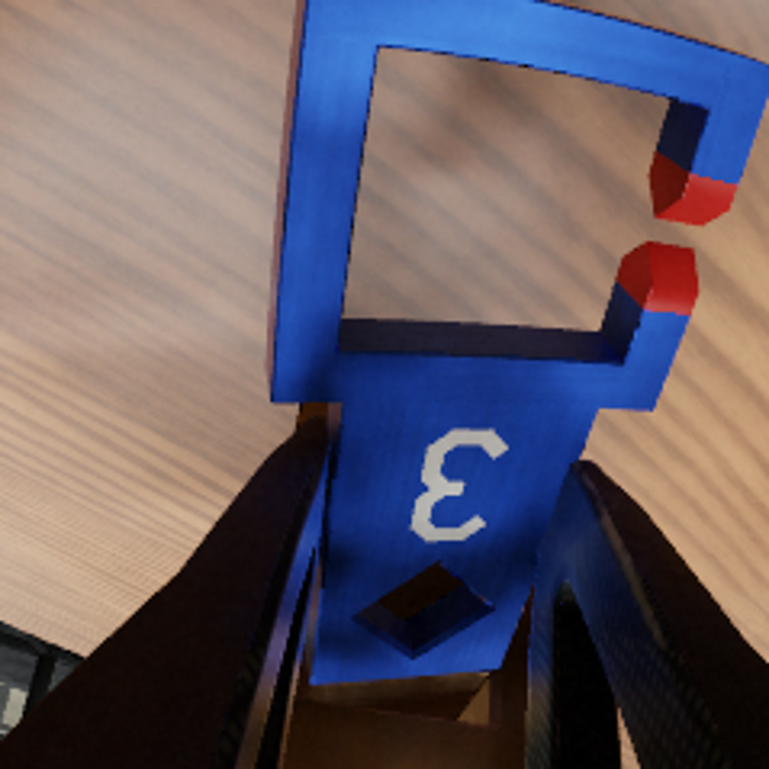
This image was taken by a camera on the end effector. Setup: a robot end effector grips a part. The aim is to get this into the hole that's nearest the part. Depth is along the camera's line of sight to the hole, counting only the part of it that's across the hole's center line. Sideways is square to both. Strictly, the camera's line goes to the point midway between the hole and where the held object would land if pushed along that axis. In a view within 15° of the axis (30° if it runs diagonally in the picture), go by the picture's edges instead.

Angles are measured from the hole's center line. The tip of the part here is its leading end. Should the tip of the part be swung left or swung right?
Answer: It should be swung left.
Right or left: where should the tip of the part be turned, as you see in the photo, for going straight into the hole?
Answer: left
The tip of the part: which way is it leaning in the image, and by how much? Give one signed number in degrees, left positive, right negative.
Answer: -6°
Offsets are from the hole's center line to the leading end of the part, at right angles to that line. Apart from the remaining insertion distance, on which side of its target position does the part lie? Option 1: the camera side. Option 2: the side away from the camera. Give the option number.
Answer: 2
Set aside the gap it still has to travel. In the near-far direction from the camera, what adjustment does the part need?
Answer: Move it nearer the camera.
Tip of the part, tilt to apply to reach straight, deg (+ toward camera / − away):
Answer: -13°
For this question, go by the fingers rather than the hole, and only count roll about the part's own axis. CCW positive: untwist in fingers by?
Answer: -15°
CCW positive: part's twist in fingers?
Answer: +15°
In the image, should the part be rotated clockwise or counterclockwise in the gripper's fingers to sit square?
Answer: clockwise
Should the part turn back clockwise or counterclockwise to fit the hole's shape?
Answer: clockwise
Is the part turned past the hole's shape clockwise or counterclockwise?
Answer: counterclockwise
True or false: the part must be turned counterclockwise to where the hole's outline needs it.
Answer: False
